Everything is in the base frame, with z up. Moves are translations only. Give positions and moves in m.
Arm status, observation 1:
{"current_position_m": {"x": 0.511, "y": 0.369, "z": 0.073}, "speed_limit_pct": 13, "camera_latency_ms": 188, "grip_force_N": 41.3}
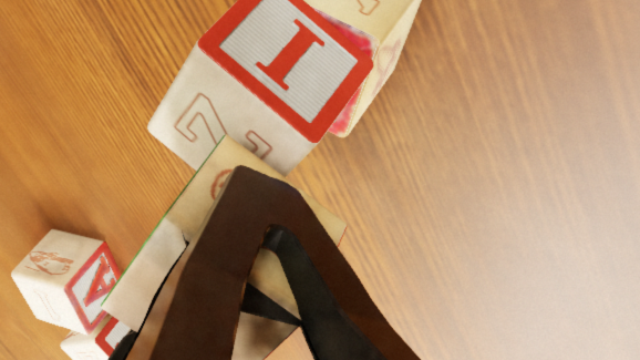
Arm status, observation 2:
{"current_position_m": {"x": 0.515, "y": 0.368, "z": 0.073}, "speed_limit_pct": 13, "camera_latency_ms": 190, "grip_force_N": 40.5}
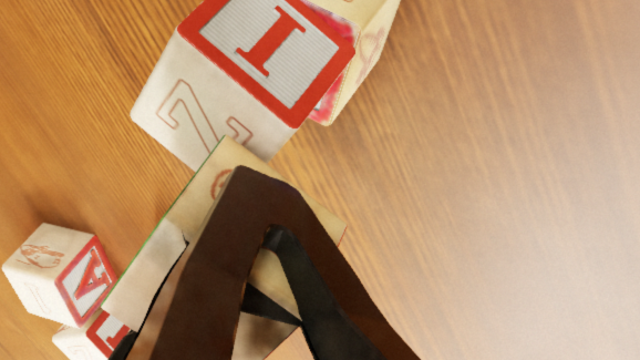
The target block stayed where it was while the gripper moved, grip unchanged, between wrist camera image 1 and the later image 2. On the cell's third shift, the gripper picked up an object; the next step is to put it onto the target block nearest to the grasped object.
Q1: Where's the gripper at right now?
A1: {"x": 0.515, "y": 0.368, "z": 0.073}
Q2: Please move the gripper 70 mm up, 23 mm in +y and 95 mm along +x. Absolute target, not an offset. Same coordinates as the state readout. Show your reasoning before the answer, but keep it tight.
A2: Now at {"x": 0.515, "y": 0.368, "z": 0.073}
Move by {"x": 0.095, "y": 0.023, "z": 0.070}
x: 0.515 + 0.095 = 0.610
y: 0.368 + 0.023 = 0.391
z: 0.073 + 0.070 = 0.143
=> {"x": 0.610, "y": 0.391, "z": 0.143}
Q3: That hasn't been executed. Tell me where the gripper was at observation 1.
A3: {"x": 0.511, "y": 0.369, "z": 0.073}
